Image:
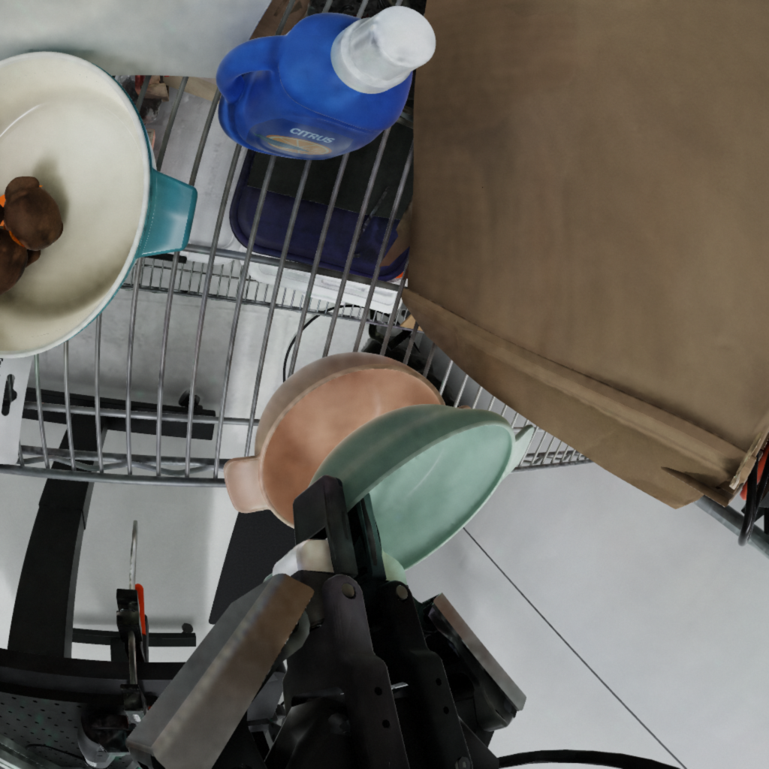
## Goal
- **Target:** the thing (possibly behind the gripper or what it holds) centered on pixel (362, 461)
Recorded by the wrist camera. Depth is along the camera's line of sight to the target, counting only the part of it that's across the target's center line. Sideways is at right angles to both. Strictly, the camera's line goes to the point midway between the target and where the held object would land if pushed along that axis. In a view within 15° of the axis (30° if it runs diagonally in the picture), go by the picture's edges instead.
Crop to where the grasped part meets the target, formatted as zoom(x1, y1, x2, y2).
zoom(140, 200, 510, 570)
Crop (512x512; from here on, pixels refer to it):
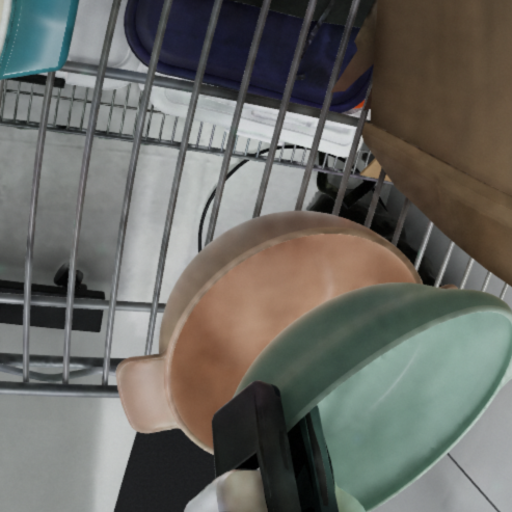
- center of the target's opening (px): [307, 361]
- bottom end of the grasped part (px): [328, 369]
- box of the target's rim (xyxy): [171, 234, 423, 461]
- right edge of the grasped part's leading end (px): [412, 304]
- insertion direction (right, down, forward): [-0.43, -0.41, 0.80]
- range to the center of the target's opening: 23.1 cm
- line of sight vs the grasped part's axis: 61°
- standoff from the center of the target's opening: 23.3 mm
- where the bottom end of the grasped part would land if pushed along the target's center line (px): [304, 335]
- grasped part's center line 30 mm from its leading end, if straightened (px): [366, 419]

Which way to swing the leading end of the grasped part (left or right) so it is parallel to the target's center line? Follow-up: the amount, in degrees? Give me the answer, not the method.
right, 2°

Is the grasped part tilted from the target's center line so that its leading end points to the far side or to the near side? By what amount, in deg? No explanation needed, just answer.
near side, 16°

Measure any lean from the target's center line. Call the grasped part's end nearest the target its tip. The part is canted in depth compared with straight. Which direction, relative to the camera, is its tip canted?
Toward the camera

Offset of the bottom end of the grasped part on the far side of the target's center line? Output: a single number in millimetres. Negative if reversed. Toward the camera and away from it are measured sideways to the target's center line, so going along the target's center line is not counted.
-12.7

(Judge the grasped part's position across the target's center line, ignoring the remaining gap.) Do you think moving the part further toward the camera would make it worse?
Yes
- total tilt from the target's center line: 16°
